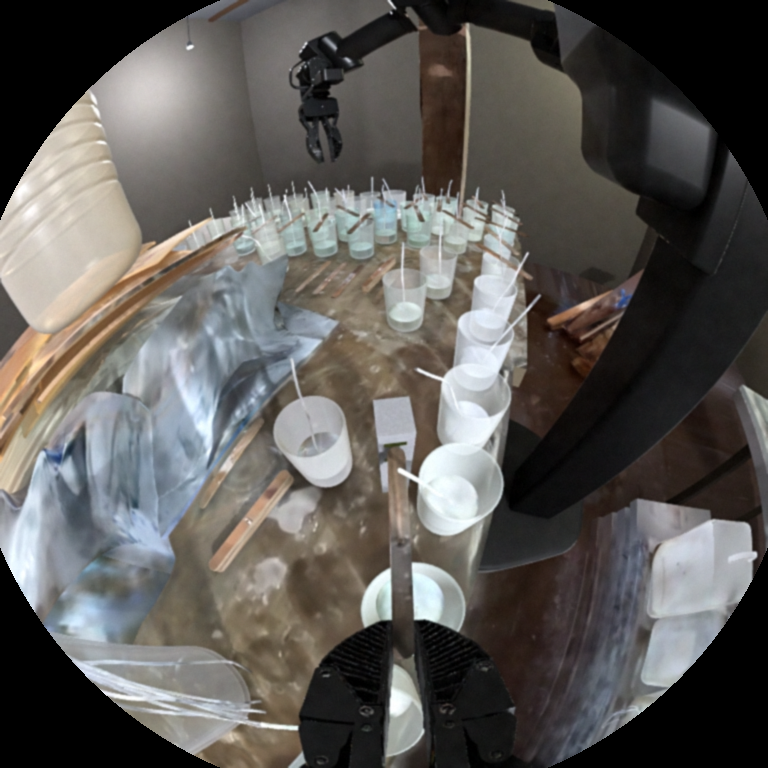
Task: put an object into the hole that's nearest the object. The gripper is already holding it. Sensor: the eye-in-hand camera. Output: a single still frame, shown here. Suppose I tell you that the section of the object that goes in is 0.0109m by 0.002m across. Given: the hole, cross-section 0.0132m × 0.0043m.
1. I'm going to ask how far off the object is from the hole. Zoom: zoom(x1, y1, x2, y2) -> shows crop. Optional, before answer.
zoom(340, 420, 440, 520)
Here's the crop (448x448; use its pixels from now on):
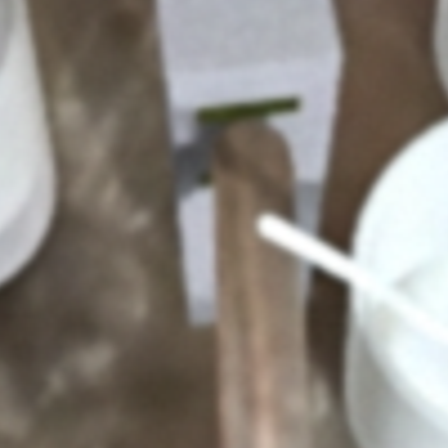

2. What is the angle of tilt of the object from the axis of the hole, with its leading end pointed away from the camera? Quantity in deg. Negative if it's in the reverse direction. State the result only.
3.6

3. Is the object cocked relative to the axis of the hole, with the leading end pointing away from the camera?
Yes

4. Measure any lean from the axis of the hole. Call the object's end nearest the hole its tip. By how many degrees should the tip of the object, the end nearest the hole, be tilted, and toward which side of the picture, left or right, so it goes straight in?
4.9° to the left

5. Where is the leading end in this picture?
(250, 122)

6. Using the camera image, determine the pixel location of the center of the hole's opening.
(248, 109)

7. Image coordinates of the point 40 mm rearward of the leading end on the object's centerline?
(262, 397)

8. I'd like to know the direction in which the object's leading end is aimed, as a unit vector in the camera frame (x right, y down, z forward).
[-0.02, -0.73, 0.68]

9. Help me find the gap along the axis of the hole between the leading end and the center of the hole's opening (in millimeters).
1 mm

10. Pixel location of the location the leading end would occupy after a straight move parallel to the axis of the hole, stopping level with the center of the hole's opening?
(249, 118)
